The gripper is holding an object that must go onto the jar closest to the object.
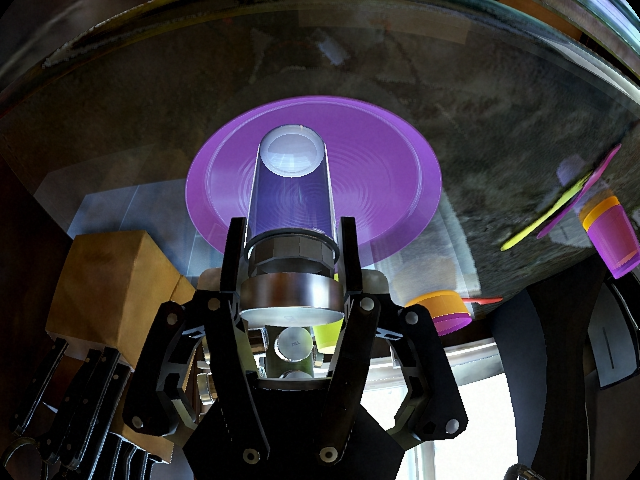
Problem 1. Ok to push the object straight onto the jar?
Not yet. Tilt the object's back end 7° to the near side, pivoting on its leading end. Shift the object 1.6 mm to the near side. Then push it straight on.

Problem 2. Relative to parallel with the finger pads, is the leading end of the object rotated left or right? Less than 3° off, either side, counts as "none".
none

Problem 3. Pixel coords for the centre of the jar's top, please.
[291, 278]

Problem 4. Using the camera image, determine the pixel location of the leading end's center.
[292, 290]

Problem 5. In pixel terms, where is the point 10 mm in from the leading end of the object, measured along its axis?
[291, 313]

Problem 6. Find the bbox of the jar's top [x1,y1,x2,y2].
[248, 255, 335, 294]

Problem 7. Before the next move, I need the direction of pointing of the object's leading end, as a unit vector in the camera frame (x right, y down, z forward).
[-0.03, -0.89, 0.46]

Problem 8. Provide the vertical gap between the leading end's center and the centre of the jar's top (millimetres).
4.9

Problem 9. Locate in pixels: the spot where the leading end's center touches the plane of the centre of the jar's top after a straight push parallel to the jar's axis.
[291, 279]

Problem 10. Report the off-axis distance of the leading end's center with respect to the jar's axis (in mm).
1.6
